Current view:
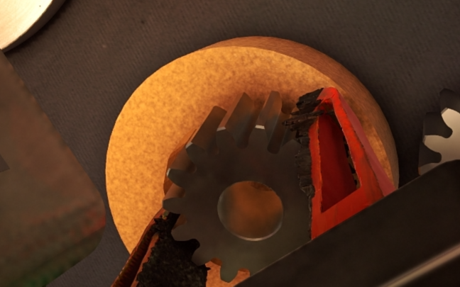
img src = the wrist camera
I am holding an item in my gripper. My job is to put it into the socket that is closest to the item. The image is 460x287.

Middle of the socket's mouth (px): (240,196)
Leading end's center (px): (266,165)
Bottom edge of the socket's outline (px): (241,271)
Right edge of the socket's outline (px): (323,205)
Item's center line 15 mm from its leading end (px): (257,190)
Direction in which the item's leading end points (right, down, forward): [0.17, -0.35, 0.92]
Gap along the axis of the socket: 6.4 mm
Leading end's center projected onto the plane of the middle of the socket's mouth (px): (272,157)
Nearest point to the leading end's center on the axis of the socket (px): (234,204)
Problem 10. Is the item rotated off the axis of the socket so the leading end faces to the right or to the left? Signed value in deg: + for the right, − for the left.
-6
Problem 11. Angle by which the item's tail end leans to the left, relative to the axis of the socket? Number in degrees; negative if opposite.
-6
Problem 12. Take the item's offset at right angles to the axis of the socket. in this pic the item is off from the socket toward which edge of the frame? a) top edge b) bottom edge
a
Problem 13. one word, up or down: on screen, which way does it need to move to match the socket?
down
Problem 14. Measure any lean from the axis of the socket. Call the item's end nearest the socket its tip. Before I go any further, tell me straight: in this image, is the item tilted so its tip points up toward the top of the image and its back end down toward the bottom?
Yes
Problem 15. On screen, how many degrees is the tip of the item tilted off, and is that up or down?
6°, up
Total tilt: 8°
